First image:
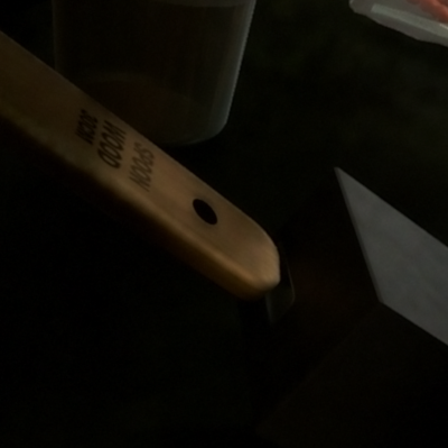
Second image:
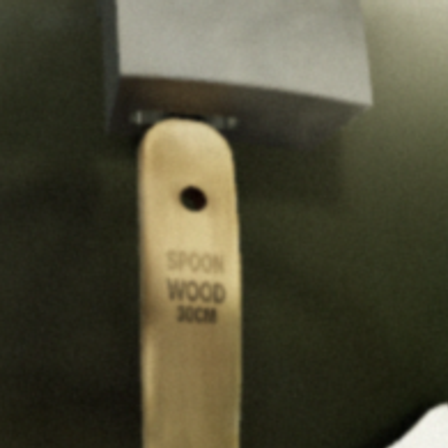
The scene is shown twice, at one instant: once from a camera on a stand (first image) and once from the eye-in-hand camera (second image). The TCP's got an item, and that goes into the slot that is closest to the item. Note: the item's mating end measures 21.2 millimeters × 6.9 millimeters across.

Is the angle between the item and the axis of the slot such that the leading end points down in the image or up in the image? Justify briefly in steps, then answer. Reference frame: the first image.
Leading end at (271,278)
50 mm back along its center line: (61,126)
If it were straight, that would be at (48,142)
The difference has a component of 20.0 px up in the image
At about 5.67 px/mm, that's 20.0 / 5.67 = 3.5 mm
Its tail end leans asin(3.5 / 50) = 4° that way, so its leading end points down in the image
=> Down
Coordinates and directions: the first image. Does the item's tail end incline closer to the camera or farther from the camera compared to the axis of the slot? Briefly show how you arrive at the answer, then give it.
Leading end at (271,278)
50 mm back along its center line: (61,126)
If it were straight, that would be at (48,142)
The difference has a component of 1.8 px closer to the camera
At about 1.08 px/mm, that's 1.8 / 1.08 = 1.7 mm
Its tail end leans asin(1.7 / 50) = 2° that way, so its leading end points farther from the camera
=> Closer
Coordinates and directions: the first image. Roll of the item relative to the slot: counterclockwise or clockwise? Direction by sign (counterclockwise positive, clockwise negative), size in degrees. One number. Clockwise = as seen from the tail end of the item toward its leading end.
-8
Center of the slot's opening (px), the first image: (276,281)
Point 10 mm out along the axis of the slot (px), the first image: (237,257)
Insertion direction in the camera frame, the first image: [0.71, 0.44, 0.56]
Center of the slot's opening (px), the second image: (184,119)
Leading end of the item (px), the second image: (183,123)
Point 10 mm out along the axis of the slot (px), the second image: (185,158)
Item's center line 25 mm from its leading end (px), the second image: (188,222)
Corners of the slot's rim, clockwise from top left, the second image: (136,110), (236,118), (228,129), (132,122)
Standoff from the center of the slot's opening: 1.2 mm
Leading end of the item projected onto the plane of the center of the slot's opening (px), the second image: (183,119)
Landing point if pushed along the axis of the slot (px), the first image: (276,281)
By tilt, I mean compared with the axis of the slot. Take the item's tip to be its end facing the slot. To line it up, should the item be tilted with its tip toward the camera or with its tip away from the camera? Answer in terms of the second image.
Tilt it 4° with its tip toward the camera.
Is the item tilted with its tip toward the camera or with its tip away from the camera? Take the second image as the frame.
It's tilted 4° with its tip away from the camera.
